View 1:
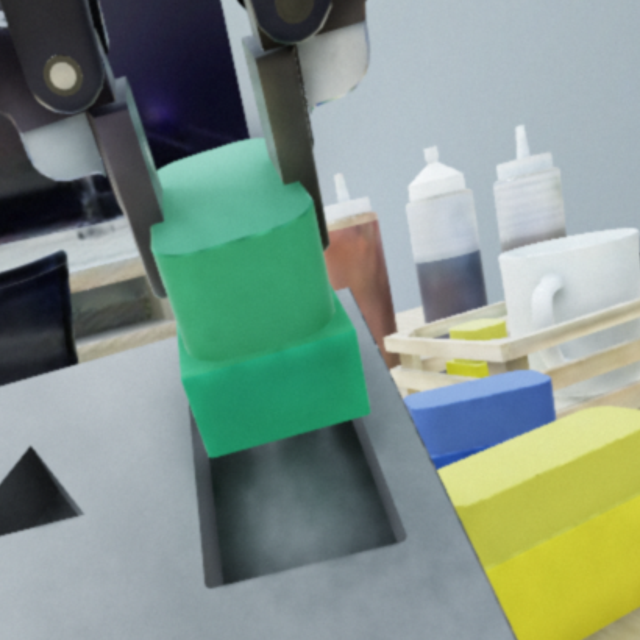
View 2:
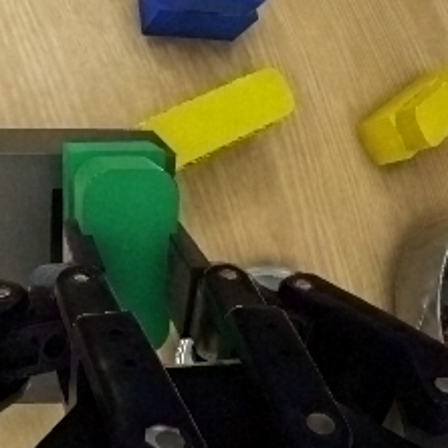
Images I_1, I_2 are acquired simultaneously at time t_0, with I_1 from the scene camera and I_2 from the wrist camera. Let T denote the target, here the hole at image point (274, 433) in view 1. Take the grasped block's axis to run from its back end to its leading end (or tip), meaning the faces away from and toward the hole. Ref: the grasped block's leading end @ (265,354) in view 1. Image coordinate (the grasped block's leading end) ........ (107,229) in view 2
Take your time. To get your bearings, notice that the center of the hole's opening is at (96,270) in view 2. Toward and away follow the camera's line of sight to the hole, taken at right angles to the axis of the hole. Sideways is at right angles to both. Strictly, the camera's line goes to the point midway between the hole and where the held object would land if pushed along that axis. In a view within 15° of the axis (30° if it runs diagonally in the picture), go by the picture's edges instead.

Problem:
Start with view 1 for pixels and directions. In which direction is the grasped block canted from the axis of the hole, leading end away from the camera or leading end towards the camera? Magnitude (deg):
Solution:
6° towards
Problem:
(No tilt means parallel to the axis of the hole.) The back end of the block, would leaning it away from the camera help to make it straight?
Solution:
No
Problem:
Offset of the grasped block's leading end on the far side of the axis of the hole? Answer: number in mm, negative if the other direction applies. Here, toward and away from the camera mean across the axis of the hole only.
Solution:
20
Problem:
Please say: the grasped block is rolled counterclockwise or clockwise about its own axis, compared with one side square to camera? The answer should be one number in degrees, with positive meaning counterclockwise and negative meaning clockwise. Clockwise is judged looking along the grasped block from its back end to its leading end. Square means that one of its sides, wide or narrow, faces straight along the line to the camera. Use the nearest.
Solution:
1
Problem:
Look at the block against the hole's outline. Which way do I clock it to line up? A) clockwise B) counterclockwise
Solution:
A
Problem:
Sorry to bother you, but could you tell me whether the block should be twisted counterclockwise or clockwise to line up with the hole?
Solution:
Clockwise
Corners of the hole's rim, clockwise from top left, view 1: (184,361), (324,322), (409,541), (205,589)
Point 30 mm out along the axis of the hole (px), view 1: (239,316)
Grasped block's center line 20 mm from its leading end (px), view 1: (243,274)
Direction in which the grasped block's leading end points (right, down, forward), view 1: [0.27, 0.79, 0.54]
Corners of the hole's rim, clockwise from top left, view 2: (51,188), (149,188), (132,341), (48,343)
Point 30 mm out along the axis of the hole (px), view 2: (108,312)
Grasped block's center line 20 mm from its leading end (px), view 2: (117,247)
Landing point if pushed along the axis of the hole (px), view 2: (104,223)
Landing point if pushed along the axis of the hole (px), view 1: (270,373)
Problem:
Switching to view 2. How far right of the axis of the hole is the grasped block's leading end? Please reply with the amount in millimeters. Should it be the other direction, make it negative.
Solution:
9
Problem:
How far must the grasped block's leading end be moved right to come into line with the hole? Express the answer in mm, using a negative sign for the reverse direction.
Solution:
-9
